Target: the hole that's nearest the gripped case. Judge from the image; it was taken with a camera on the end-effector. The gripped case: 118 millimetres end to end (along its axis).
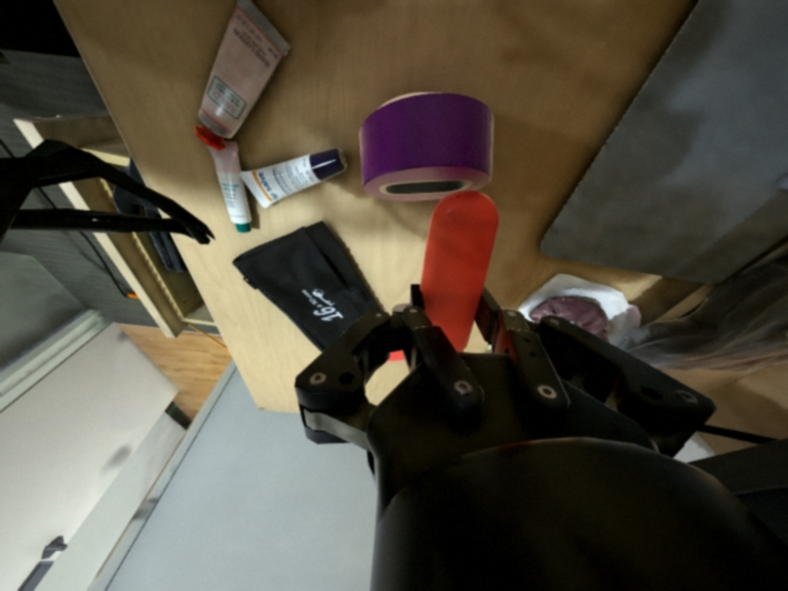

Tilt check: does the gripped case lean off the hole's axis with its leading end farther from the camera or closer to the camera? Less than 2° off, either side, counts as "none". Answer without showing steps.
closer
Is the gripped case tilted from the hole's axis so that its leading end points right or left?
right
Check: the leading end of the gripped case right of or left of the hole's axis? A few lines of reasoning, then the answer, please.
Leading end at (469, 191), hole at (424, 188)
Gap along the axis ≈ 4.3 mm
Pushed straight in, it lands at (469, 182)
Its miss has a component of 45.2 px right
Scale that way ≈ 1.99 px/mm
Offset = 45.2 / 1.99 = 22.7 mm
Answer: right
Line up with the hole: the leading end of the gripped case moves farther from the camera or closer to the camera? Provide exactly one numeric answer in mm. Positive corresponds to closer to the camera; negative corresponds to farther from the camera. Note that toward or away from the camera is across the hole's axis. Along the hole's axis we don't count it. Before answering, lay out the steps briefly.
Leading end at (469, 191), hole at (424, 188)
Gap along the axis ≈ 4.3 mm
Pushed straight in, it lands at (469, 182)
Its miss has a component of 1.2 px closer to the camera
Scale that way ≈ 0.5 px/mm
Offset = 1.2 / 0.5 = 2.4 mm
Answer: -2.4
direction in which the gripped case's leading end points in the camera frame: [0.01, -0.79, -0.61]
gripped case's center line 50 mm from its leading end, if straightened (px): (467, 289)
